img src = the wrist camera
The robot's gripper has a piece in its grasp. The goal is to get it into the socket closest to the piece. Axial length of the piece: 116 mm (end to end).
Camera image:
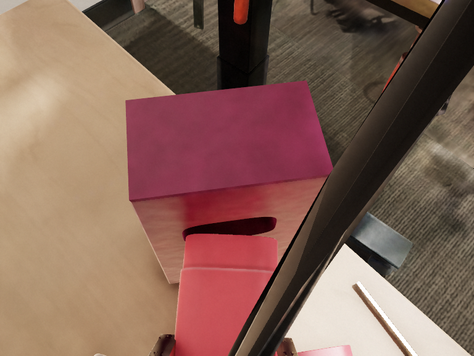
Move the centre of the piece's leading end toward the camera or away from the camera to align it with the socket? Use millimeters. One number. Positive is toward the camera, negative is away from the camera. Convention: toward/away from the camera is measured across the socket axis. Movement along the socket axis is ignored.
-0.1
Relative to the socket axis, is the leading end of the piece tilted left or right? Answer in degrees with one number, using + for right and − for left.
+11
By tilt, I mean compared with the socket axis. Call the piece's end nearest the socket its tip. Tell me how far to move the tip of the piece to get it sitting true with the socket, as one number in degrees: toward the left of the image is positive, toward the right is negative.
11°
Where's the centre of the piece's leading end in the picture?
[231, 242]
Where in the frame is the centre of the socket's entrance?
[229, 230]
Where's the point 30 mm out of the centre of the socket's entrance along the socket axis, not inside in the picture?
[240, 296]
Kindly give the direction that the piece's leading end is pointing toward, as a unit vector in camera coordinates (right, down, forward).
[0.04, -0.88, 0.47]
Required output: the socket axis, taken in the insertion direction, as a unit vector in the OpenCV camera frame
[-0.15, -0.87, 0.47]
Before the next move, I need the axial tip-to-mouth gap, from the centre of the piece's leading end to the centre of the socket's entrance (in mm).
5.8 mm
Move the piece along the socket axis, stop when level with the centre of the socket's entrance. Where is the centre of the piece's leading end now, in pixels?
[229, 230]
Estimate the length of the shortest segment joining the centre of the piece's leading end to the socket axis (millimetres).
0.1 mm
